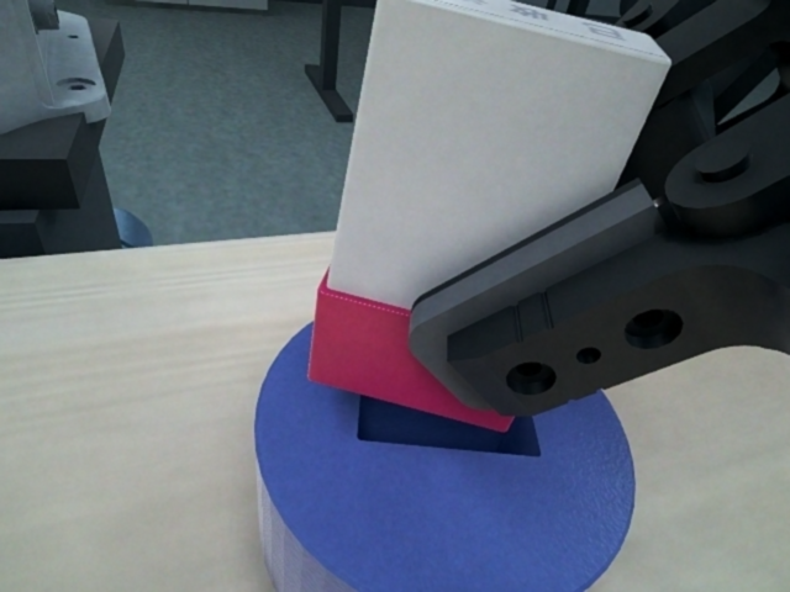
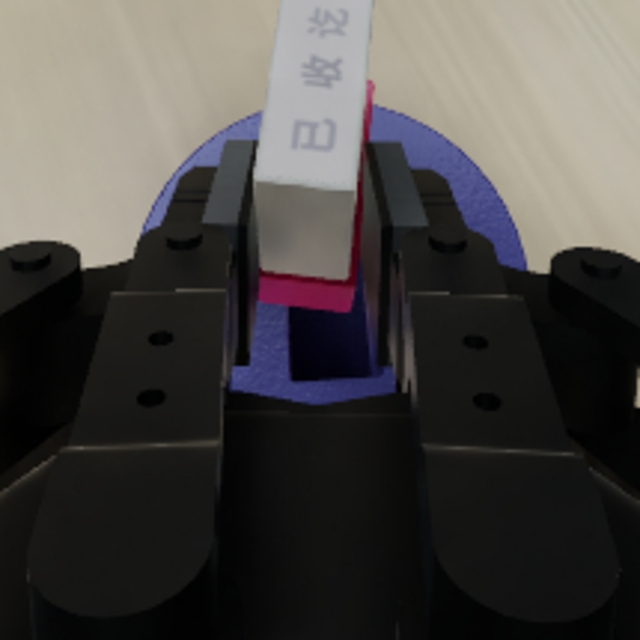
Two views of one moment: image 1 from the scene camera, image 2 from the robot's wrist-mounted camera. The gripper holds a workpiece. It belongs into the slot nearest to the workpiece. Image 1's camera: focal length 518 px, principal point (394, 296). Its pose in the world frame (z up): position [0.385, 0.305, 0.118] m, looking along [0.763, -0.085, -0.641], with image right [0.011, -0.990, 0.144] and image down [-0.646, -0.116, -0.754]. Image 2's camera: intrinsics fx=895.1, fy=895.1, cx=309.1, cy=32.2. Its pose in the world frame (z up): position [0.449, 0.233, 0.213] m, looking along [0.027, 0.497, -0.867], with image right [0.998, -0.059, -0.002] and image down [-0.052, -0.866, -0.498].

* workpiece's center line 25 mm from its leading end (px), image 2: (316, 167)
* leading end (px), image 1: (413, 372)
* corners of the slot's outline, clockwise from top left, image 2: (281, 191), (366, 186), (384, 376), (289, 382)
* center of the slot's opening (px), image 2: (330, 279)

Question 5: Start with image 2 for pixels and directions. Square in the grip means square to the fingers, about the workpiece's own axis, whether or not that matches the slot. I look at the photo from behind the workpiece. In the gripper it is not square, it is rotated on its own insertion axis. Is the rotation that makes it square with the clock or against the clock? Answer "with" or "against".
against

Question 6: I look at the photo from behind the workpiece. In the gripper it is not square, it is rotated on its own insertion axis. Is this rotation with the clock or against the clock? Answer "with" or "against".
with

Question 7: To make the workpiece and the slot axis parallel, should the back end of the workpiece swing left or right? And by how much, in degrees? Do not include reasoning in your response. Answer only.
left, 0.3°

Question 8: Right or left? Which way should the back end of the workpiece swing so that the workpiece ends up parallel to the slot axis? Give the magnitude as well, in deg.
left, 0.3°
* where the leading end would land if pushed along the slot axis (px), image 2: (314, 231)

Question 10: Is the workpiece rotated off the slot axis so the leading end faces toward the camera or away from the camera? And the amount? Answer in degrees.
away, 2.1°

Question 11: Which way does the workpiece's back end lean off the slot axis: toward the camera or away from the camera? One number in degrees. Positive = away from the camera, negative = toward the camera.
-2.1
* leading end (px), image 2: (315, 209)
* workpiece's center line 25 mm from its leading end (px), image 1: (443, 274)

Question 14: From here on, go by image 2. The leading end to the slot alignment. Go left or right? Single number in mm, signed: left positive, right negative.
-3.5

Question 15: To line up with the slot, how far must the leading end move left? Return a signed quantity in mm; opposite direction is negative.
-3.5
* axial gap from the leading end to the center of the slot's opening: 14.7 mm
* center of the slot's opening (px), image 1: (447, 412)

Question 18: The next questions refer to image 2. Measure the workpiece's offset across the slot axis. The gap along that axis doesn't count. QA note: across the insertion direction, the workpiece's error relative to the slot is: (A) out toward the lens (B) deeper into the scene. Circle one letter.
B

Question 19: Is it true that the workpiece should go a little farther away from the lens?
No

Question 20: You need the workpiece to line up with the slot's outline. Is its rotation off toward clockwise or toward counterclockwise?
It's off toward clockwise.
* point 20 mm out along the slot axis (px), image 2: (331, 251)
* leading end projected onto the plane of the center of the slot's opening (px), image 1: (402, 417)
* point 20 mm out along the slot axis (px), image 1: (469, 350)

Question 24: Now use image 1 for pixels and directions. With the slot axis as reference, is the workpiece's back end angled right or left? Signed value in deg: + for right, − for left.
2.0

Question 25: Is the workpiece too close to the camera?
Yes.

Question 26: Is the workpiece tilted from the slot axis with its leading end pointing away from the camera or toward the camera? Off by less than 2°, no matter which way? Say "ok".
ok
